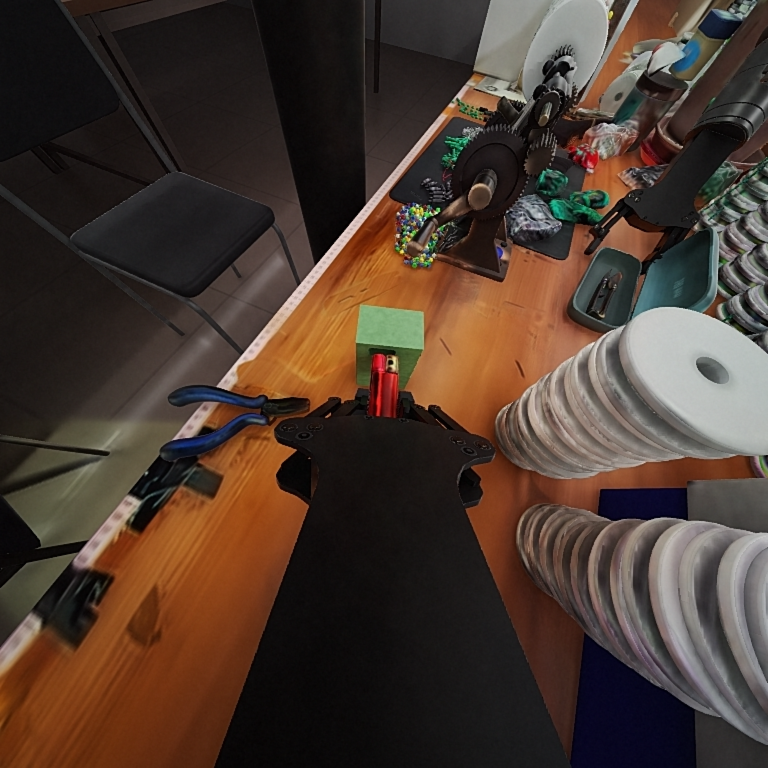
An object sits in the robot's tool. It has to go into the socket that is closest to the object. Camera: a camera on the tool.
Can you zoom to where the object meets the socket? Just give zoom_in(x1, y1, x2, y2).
zoom_in(320, 320, 440, 440)
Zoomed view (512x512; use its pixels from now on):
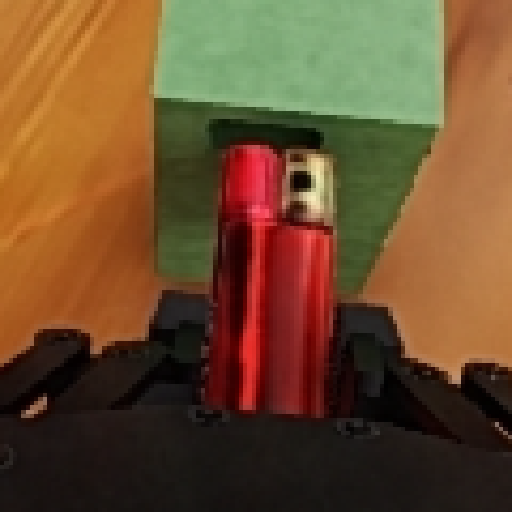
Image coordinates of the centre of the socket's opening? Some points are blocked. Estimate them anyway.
(263, 139)
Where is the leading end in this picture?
(280, 156)
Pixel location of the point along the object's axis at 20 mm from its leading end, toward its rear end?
(273, 253)
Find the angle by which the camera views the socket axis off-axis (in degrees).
59
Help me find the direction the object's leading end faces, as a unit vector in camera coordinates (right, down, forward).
[0.07, -0.91, 0.41]
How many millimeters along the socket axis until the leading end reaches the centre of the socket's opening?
2.2 mm
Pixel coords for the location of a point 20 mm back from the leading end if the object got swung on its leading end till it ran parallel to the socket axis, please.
(275, 254)
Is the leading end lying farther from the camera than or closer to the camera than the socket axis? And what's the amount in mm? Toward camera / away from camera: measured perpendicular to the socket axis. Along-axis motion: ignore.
1.8 mm farther
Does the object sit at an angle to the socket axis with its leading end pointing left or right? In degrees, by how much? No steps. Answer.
1° right
